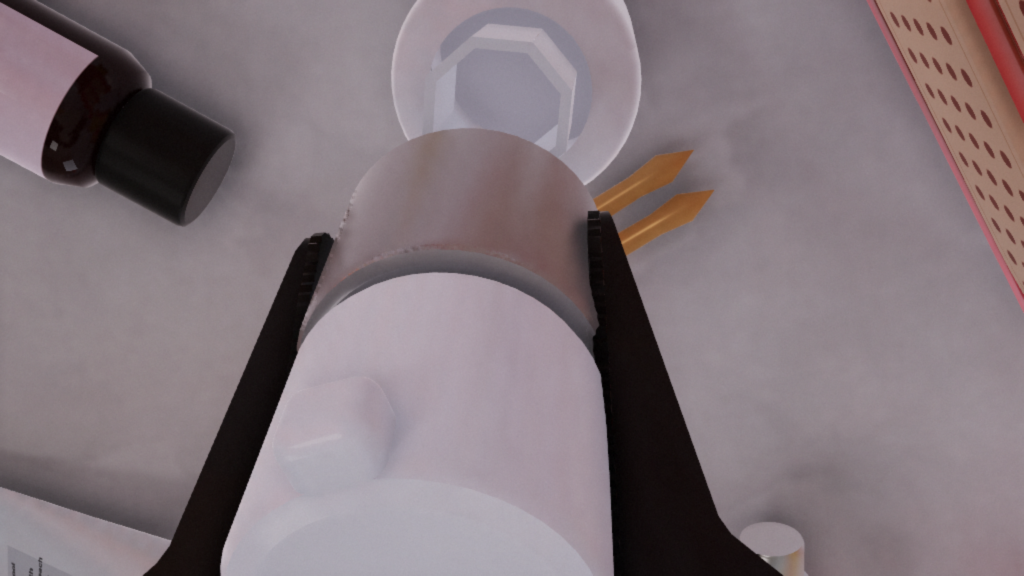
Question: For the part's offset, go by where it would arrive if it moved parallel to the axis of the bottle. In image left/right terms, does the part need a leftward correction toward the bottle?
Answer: Yes

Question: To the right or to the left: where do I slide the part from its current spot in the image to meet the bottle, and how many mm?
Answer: To the left, 1.7 mm

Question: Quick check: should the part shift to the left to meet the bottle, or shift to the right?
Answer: It should shift to the left.

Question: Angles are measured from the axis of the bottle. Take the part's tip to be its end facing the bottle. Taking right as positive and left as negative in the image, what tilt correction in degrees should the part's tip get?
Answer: 2°

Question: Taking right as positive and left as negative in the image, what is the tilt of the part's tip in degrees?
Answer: -2°

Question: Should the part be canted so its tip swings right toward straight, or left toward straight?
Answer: Right

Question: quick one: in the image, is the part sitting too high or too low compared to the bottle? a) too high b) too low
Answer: b

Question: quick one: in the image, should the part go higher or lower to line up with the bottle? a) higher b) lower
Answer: a

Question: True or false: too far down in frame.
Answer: True

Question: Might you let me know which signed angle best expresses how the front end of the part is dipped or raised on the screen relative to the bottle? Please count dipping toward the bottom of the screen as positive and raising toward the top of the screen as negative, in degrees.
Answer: -13°

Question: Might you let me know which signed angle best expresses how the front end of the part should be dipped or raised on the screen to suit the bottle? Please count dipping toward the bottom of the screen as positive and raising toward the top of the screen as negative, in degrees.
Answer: +13°

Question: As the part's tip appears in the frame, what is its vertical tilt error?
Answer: Tip tilted up
